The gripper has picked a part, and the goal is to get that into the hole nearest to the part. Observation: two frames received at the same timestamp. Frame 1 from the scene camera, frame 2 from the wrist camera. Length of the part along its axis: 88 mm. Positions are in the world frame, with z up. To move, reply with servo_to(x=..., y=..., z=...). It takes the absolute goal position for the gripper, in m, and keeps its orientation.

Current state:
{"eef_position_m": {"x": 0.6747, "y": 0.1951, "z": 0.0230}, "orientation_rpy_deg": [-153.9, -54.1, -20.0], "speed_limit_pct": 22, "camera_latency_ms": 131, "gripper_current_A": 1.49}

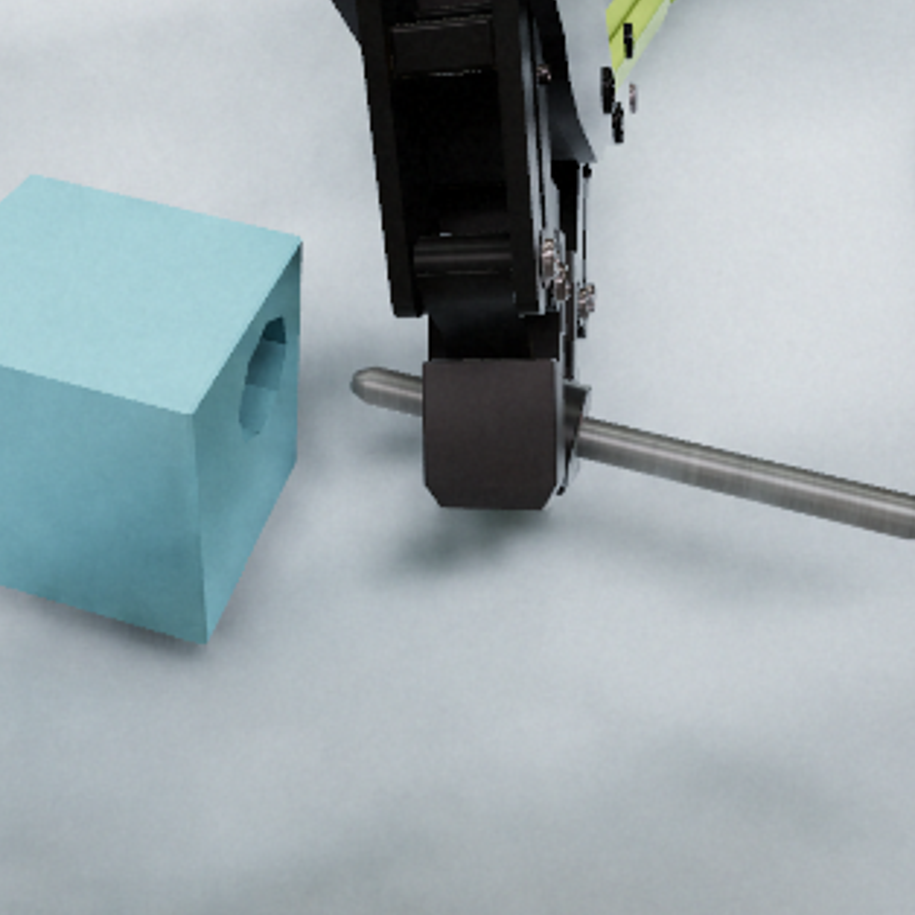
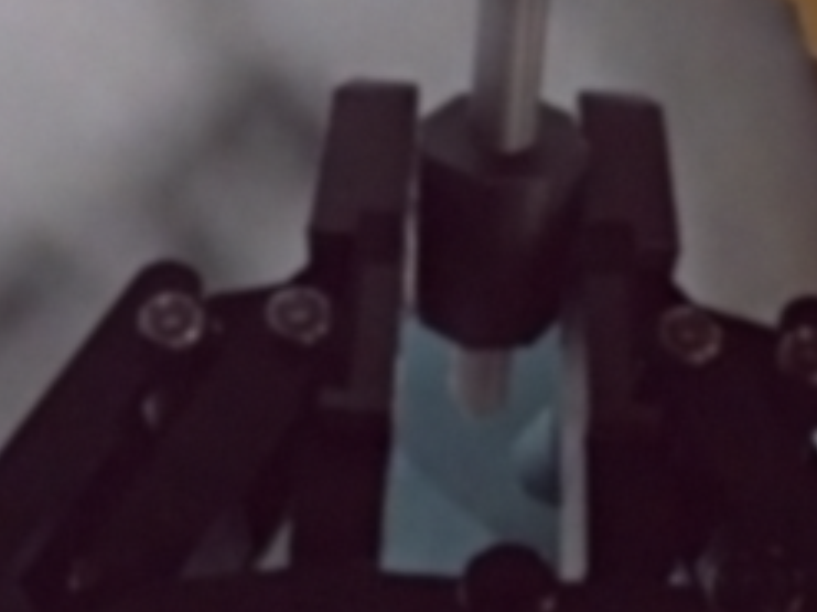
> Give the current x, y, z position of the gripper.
{"x": 0.6747, "y": 0.1951, "z": 0.0230}
